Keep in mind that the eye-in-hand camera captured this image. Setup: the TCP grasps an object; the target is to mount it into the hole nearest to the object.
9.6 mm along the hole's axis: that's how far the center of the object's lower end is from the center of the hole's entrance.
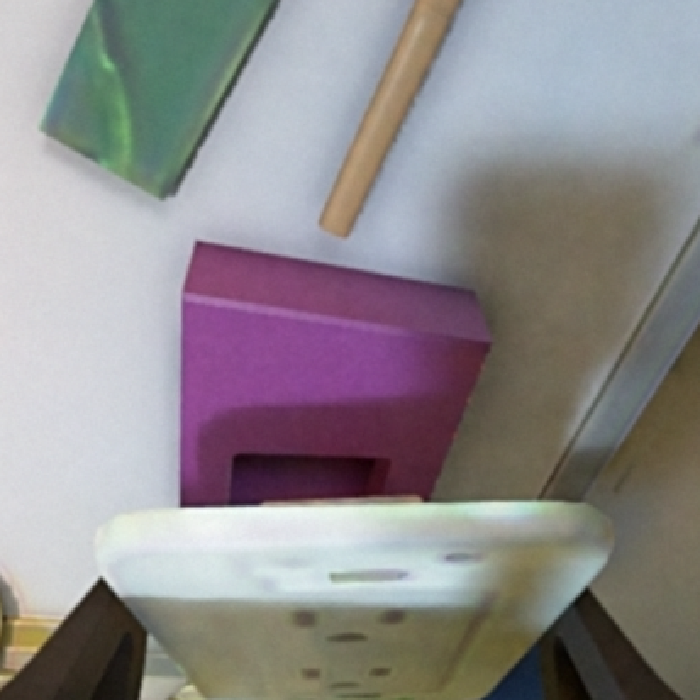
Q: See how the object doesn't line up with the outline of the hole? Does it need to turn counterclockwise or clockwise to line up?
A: clockwise

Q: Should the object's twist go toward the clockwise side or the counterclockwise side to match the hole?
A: clockwise

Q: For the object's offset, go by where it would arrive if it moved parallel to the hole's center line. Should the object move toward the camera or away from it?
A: away

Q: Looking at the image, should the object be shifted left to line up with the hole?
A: Yes

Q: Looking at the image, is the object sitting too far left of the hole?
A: No

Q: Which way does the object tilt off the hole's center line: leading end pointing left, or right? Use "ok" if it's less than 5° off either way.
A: ok

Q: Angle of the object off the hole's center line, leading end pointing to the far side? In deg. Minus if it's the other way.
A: -14
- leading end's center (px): (341, 557)
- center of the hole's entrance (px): (294, 544)
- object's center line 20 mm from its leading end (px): (338, 639)
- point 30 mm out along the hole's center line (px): (292, 648)
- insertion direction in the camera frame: [-0.08, -0.72, 0.69]
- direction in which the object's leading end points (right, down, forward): [0.00, -0.87, 0.49]
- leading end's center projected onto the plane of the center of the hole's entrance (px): (340, 526)
